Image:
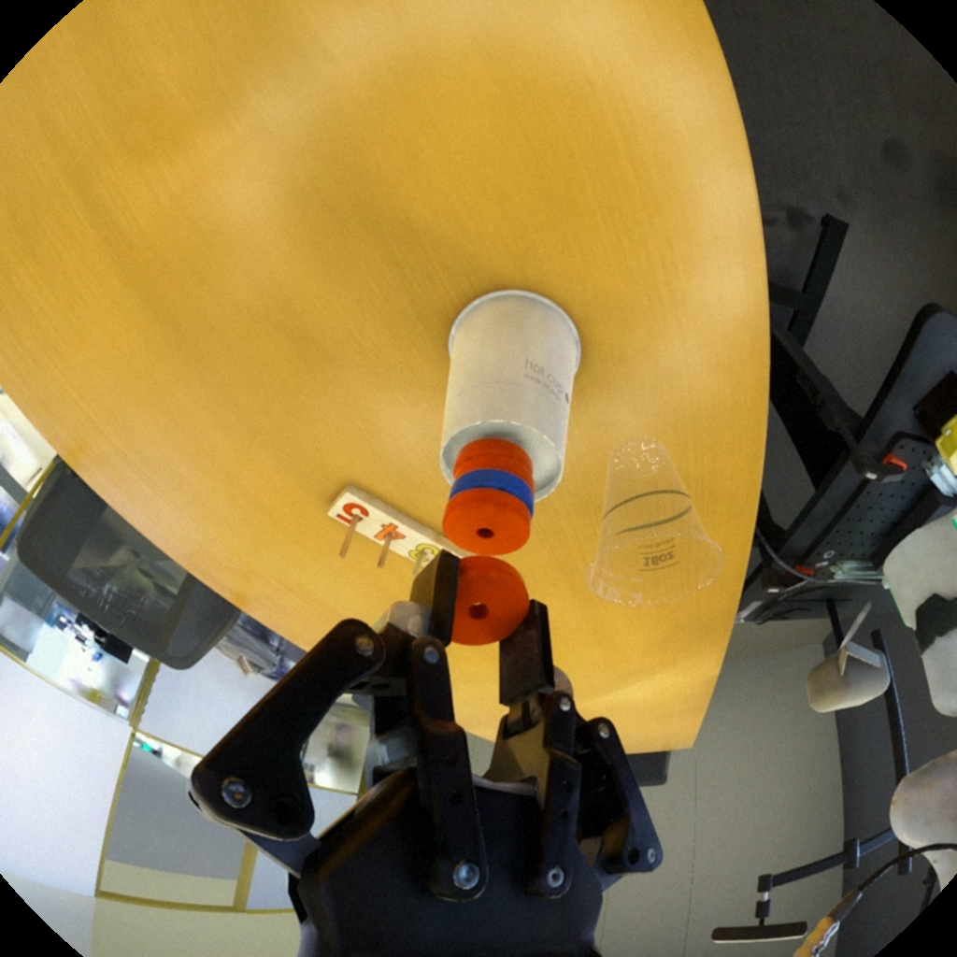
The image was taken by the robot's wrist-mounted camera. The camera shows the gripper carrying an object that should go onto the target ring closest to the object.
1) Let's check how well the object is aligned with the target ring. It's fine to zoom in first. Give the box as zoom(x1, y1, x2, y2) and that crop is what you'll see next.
zoom(360, 470, 550, 660)
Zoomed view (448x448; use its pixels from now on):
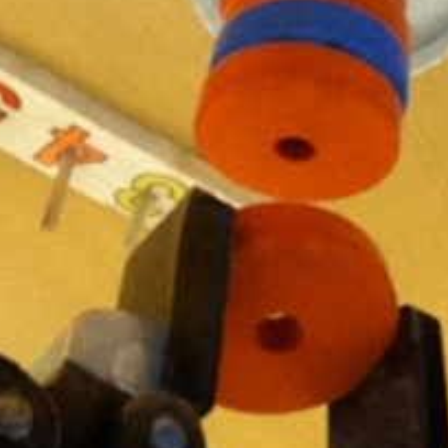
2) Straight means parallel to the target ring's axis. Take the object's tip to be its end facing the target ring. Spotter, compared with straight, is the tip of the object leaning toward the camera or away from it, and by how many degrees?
Away from the camera, 26°
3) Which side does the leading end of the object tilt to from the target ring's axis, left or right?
left
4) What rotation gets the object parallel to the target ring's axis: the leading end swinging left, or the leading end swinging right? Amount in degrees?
right, 11°
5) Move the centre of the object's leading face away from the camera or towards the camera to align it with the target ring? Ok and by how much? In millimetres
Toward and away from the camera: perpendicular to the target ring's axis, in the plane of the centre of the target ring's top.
away, 2.3 mm
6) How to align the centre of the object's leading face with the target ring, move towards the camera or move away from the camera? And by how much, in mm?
away, 2.3 mm
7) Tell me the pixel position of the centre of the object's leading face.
(273, 294)
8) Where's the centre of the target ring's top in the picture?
(294, 150)
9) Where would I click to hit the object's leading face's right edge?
(386, 296)
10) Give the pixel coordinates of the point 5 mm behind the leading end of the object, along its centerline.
(276, 314)
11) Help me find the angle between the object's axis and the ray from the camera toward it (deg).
39°
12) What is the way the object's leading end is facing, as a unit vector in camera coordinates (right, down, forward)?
[-0.10, -0.39, 0.91]
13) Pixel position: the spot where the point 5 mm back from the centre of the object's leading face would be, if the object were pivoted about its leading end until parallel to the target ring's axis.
(269, 322)
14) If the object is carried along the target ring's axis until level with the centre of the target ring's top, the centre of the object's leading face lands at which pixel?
(294, 143)
